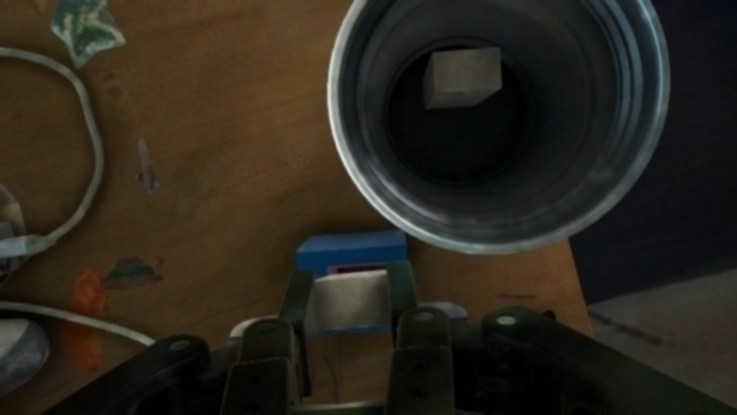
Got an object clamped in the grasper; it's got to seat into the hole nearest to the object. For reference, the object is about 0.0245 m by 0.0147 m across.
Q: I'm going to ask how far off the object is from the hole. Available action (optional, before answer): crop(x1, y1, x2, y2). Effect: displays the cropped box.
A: crop(280, 225, 470, 415)
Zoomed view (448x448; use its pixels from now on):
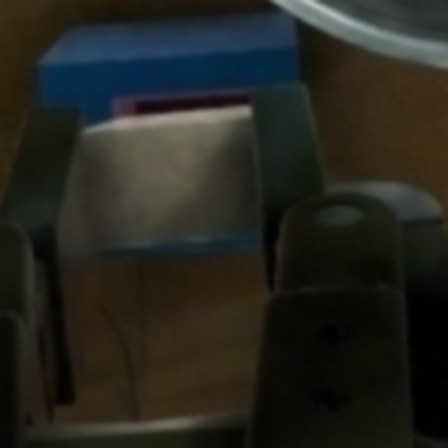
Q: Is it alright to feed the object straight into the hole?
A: No. Tilt the object's back end 10° toward the bottom of the picture, pivoting on its leading end. Then guide it straight in.
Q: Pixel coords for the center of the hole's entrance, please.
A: [195, 142]
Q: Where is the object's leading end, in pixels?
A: [193, 153]
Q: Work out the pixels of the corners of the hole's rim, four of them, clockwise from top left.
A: [119, 102], [265, 92], [271, 181], [127, 191]
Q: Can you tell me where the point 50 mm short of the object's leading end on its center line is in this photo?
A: [180, 171]
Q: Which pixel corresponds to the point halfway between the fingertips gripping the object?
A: [174, 169]
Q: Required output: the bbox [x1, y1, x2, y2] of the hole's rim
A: [119, 92, 271, 191]
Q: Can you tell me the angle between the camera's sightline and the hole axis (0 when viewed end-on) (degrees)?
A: 13°
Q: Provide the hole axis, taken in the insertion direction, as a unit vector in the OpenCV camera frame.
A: [0.04, -0.10, 0.99]
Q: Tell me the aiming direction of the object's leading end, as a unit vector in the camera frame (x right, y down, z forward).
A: [0.03, 0.08, 1.00]
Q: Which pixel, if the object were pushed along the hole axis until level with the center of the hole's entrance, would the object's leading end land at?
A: [196, 142]
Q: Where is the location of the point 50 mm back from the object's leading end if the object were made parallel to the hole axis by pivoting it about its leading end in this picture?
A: [176, 234]
